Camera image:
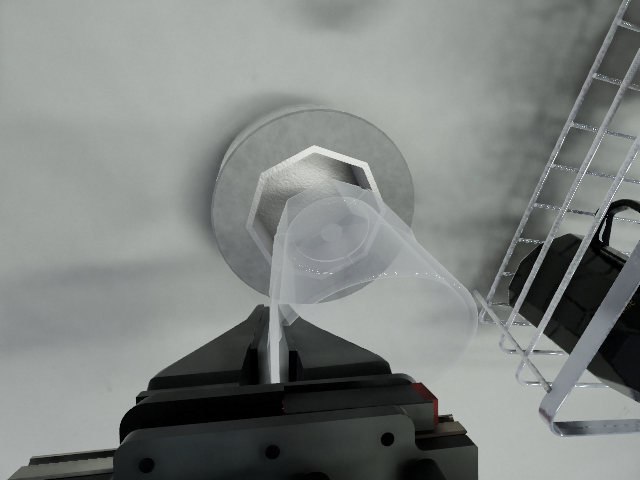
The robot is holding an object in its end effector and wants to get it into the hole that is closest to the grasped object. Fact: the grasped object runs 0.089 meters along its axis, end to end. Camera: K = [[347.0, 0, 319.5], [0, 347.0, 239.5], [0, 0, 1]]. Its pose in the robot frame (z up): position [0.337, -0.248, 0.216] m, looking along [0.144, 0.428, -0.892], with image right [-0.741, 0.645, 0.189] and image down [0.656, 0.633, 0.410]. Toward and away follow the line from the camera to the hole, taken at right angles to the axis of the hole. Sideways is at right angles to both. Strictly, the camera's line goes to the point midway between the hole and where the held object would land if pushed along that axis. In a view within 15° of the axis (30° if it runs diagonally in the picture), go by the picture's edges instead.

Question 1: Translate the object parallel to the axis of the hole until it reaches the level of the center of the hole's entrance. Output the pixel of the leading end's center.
(328, 225)

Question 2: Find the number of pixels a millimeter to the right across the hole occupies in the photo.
1.7

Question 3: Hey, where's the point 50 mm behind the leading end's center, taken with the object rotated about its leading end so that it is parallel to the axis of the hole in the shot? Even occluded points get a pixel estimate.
(353, 270)

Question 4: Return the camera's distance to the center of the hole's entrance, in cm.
20.9 cm

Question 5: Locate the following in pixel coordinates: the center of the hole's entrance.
(318, 218)

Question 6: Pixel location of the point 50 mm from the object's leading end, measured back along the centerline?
(351, 286)

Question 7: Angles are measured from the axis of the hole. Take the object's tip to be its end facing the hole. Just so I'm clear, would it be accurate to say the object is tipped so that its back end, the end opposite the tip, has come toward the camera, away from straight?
No

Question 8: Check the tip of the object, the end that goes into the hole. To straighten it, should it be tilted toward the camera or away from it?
Away from it

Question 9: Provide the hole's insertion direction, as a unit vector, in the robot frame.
[0.00, 0.00, -1.00]

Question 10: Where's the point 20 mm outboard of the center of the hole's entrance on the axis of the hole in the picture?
(324, 231)

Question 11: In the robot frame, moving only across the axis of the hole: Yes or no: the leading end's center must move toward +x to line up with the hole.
yes

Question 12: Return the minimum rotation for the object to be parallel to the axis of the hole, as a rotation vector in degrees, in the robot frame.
[8, -8, 0]

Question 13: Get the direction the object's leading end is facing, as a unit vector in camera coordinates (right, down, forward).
[-0.17, -0.58, 0.80]

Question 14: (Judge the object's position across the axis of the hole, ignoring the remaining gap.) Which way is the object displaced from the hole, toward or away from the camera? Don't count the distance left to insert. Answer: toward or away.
away

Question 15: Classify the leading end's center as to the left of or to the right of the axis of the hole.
right

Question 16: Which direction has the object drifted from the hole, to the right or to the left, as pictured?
It has drifted to the right.

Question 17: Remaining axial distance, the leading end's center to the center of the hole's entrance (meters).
0.0065 m
